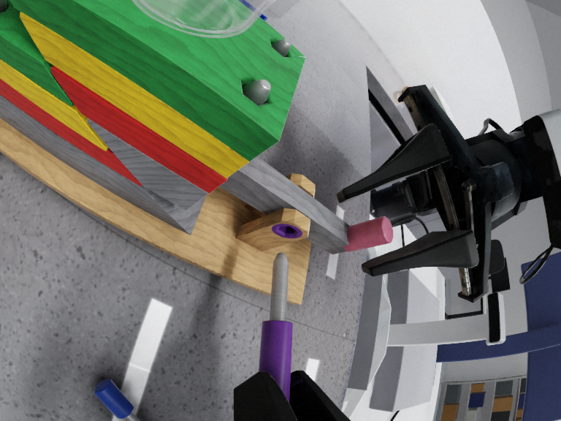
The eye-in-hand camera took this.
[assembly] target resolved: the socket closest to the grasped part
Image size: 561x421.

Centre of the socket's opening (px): [287, 231]
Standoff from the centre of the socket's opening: 13 mm
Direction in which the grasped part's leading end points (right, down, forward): [0.05, -0.82, 0.57]

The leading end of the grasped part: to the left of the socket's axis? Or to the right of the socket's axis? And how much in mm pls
0 mm

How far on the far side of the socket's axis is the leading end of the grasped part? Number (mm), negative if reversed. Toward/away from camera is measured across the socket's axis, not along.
0

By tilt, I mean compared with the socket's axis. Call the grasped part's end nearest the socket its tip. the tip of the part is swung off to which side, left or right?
left

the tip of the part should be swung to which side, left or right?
right

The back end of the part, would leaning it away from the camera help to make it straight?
Yes

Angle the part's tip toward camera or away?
toward
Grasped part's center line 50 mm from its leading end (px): [276, 351]
